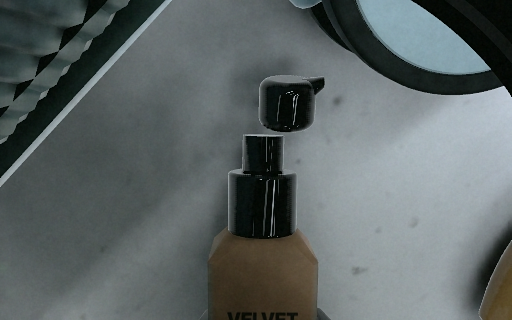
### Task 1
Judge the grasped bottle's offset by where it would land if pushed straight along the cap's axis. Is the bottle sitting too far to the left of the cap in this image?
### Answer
Yes
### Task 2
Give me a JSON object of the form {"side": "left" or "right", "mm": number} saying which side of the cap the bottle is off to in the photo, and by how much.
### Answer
{"side": "left", "mm": 6.0}
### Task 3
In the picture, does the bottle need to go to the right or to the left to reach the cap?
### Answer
It needs to go to the right.
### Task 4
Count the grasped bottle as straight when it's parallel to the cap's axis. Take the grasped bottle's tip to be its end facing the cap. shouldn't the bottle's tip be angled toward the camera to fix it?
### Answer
yes
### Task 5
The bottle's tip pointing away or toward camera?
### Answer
away
